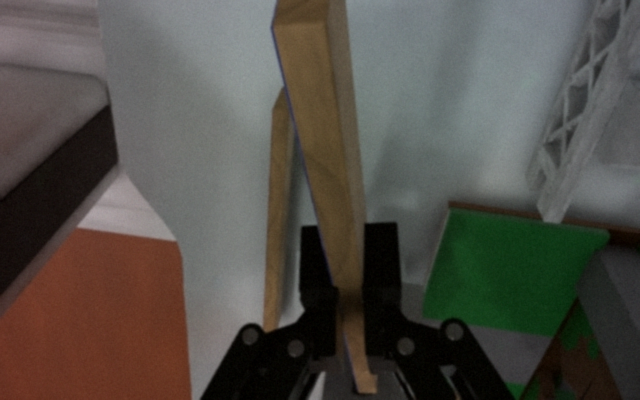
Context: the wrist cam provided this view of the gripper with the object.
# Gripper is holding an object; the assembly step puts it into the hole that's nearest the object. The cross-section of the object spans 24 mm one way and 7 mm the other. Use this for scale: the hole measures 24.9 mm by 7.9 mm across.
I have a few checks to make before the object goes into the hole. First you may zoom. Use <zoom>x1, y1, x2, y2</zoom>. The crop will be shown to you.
<zoom>320, 200, 520, 400</zoom>
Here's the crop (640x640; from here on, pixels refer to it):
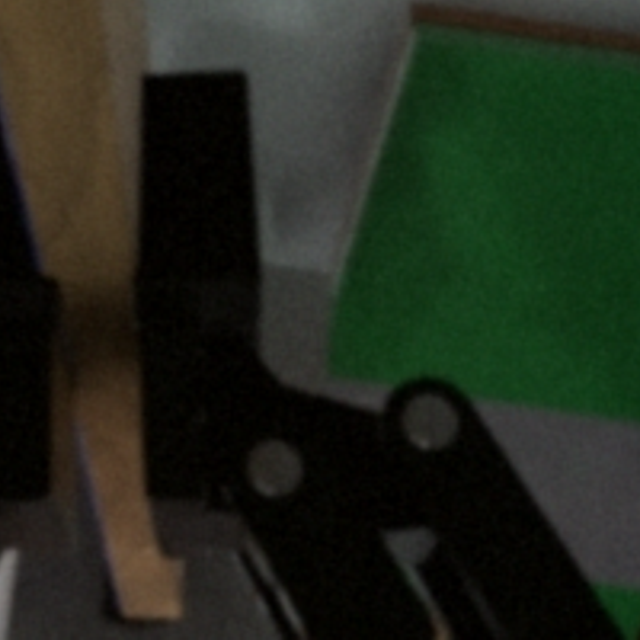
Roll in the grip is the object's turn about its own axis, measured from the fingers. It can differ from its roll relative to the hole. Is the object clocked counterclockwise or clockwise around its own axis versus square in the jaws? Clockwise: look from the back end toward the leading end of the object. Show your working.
Across its leading end, its midline runs from (123, 509) to (184, 511)
Square in the fingers, that would run from (123, 511) to (184, 510)
So it's rolled about 3° clockwise
Final answer: clockwise
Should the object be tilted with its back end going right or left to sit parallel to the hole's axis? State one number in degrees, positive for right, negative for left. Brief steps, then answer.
Leading end at (153, 510)
50 mm back along its center line: (124, 322)
If it were straight, that would be at (219, 463)
The difference has a component of 86.2 px left
At about 11.31 px/mm, that's 86.2 / 11.31 = 7.6 mm
Its back end leans asin(7.6 / 50) = 9° that way, so its leading end points right
Final answer: 9
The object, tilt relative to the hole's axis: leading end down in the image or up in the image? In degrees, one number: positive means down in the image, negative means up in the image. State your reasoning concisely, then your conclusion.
Leading end at (153, 510)
50 mm back along its center line: (124, 322)
If it were straight, that would be at (219, 463)
The difference has a component of 144.1 px up in the image
At about 11.55 px/mm, that's 144.1 / 11.55 = 12.5 mm
Its back end leans asin(12.5 / 50) = 14° that way, so its leading end points down in the image
Final answer: 14
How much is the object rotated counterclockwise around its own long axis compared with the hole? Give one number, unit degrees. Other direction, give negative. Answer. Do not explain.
5
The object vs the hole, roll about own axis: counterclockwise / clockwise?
counterclockwise
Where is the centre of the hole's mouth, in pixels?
(144, 516)
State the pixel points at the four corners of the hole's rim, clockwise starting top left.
(124, 407), (187, 417), (166, 631), (99, 620)
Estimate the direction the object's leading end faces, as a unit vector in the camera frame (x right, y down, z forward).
[0.13, 0.59, 0.80]
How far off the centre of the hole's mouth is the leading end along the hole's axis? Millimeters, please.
Unclear from nearly end-on: about 3 to 25 mm. A look from the side would help.
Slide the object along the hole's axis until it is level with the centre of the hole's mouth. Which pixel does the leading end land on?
(144, 517)
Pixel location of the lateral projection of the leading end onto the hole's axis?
(154, 509)
